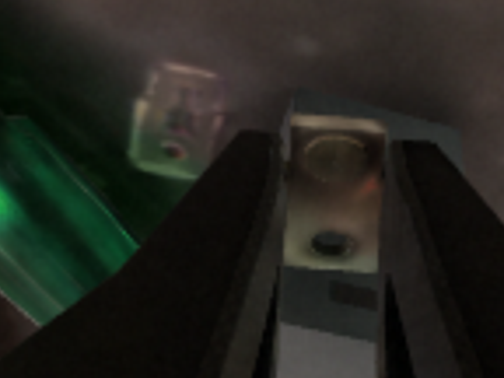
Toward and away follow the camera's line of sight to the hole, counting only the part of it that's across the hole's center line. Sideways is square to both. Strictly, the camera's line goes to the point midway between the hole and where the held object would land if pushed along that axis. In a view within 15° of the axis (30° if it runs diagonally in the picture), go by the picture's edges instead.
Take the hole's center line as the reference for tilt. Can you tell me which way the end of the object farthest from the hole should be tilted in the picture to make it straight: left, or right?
Right
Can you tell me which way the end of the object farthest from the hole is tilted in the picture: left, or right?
Left
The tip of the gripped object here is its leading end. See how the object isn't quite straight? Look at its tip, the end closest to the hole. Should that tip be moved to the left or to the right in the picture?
Left
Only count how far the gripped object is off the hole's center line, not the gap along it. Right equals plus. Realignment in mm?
8.8 mm
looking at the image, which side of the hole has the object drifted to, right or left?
left
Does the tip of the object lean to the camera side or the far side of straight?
It leans to the far side, by 8°.
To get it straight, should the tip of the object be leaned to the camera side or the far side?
Lean it 8° to the camera side.
